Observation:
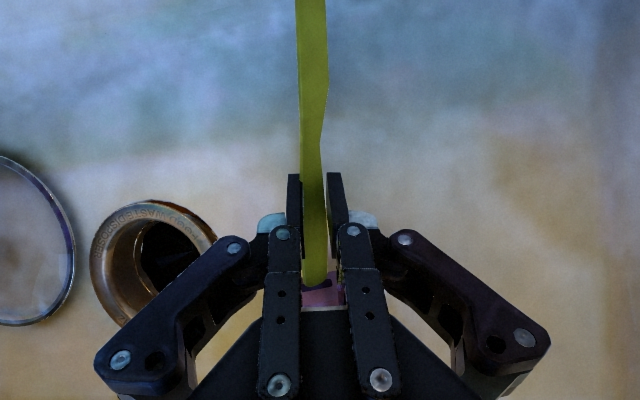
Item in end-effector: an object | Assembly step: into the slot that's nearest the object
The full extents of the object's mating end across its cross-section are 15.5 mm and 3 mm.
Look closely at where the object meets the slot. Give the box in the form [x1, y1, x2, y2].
[240, 200, 360, 320]
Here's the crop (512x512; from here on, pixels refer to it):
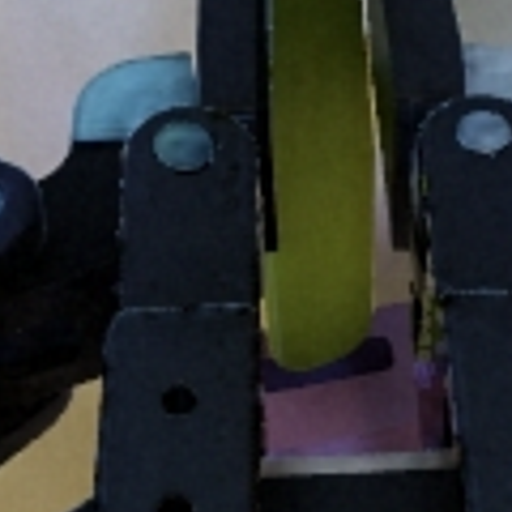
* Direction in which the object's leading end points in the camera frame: [0.02, 0.90, 0.43]
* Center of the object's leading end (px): (321, 360)
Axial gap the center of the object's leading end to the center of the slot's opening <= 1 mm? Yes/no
Yes
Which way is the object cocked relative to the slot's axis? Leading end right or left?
Left
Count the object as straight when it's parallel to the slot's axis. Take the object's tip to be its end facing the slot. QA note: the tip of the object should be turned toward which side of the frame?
Right
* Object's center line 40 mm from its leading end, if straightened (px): (282, 102)
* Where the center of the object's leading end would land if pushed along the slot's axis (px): (322, 365)
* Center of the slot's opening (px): (320, 365)
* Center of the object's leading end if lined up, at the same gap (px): (320, 360)
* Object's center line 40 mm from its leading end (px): (313, 87)
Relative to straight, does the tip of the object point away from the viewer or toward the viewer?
toward
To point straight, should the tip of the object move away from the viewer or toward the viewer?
away
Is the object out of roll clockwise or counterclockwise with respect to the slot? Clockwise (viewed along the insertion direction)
Counterclockwise
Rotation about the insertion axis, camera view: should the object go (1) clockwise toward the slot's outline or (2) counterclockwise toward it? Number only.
1
